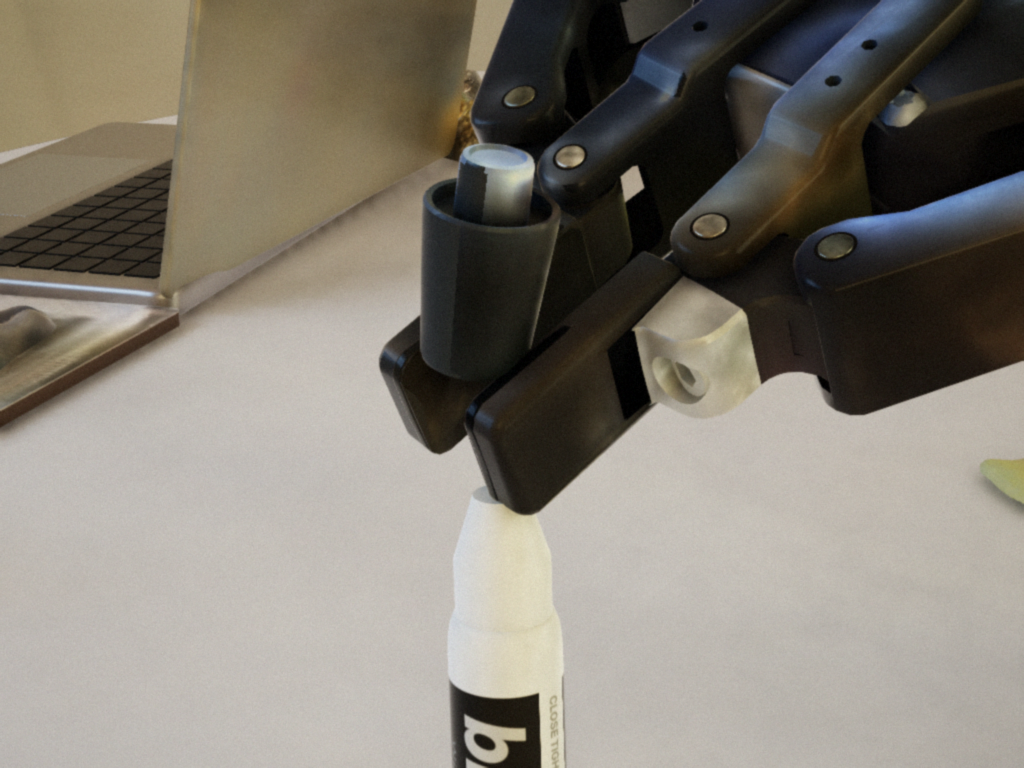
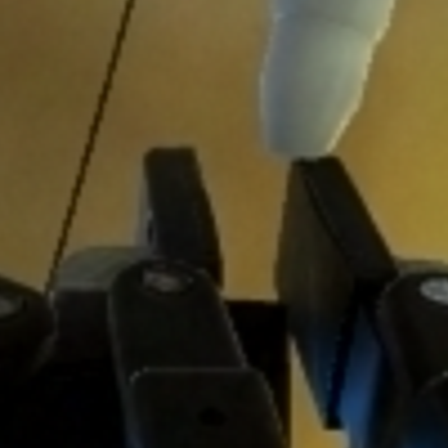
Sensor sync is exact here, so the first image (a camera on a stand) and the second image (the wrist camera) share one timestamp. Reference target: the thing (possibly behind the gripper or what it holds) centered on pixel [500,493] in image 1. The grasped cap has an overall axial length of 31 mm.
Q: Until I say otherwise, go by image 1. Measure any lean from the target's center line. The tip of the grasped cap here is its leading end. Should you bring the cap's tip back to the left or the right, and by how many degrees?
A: The right, 8.3°
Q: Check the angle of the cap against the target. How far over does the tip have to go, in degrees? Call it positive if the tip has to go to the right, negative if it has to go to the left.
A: +8.3°
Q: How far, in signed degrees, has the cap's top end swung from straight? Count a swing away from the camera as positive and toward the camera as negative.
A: -9.0°
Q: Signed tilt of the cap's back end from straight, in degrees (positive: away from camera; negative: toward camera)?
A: -9.0°
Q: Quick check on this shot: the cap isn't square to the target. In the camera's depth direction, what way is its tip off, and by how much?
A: Away from the camera, 9.0°
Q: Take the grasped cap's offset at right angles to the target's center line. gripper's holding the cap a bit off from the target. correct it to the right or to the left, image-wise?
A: to the right
